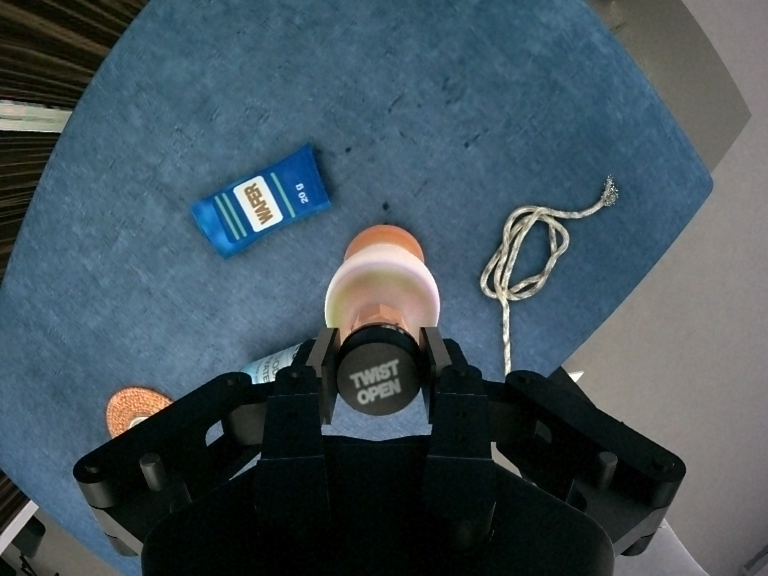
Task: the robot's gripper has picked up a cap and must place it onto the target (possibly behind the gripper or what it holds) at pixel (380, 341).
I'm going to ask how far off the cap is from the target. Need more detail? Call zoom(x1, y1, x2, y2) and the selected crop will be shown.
zoom(300, 260, 460, 420)
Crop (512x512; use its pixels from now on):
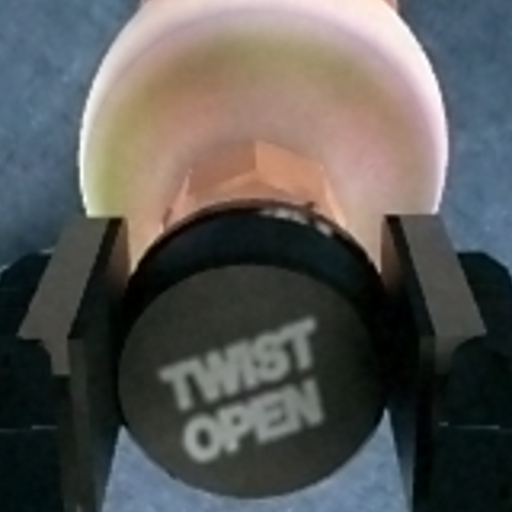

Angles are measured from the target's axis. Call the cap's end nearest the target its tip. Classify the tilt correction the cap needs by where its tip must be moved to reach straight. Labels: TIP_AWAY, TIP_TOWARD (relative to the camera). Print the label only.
TIP_TOWARD

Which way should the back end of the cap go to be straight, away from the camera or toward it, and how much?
Away from the camera, 3 degrees.

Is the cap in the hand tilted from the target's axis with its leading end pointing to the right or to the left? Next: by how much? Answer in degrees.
right, 1°

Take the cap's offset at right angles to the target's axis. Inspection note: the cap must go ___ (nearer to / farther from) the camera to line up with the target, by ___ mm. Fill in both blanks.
Farther from, 3.0 mm

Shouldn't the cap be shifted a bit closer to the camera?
No
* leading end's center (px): [255, 325]
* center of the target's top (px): [256, 259]
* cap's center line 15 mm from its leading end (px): [254, 379]
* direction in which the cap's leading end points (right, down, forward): [0.00, -0.23, 0.97]
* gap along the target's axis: 26.9 mm
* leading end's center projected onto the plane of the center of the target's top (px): [256, 240]
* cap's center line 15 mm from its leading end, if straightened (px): [255, 385]
